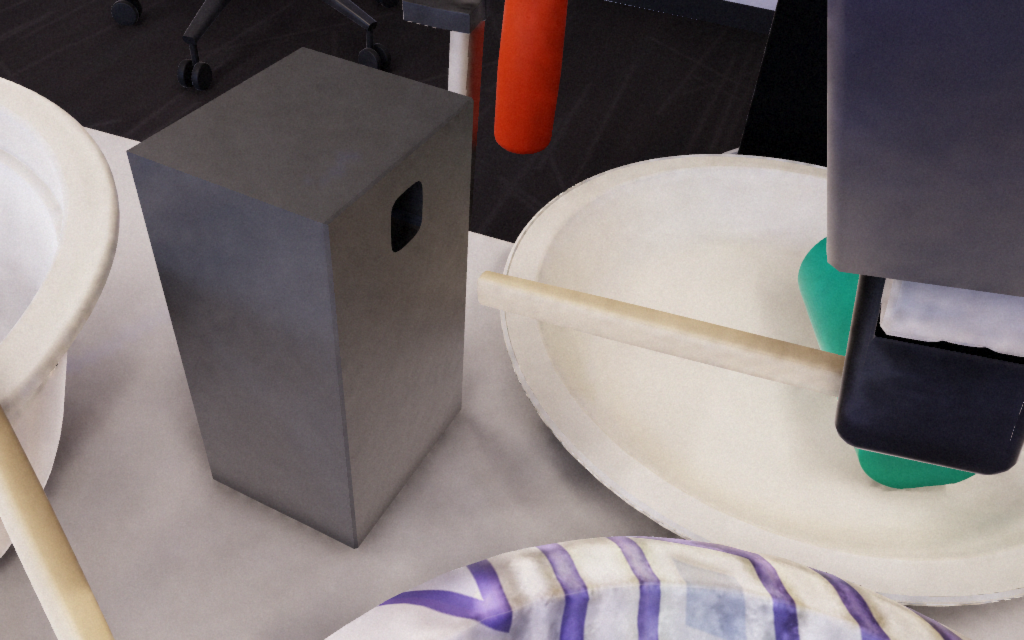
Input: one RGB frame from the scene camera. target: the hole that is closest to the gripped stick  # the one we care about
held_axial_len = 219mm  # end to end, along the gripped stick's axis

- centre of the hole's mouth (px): x=407, y=216
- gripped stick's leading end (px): x=481, y=286
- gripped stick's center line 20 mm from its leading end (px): x=602, y=317
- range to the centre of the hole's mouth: 14.2 cm
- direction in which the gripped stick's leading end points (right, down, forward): [-0.91, -0.24, 0.33]
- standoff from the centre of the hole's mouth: 16.3 mm
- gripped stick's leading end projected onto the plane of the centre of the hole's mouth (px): x=391, y=253
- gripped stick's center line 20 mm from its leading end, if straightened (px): x=599, y=330
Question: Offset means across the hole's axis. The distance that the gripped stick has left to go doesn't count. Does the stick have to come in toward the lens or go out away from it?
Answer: out
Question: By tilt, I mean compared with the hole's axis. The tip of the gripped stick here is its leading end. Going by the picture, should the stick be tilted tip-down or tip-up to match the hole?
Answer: tip-up
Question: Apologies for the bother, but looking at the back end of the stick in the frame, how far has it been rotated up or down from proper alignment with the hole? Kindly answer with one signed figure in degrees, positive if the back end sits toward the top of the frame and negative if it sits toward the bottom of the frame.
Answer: +6°
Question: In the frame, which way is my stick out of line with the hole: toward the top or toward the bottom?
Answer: bottom
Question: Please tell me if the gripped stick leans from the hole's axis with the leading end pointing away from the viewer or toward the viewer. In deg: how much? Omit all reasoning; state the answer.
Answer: 2° away
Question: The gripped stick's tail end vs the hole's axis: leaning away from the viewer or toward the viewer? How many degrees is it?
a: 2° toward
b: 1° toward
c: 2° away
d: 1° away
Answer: a
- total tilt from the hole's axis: 6°
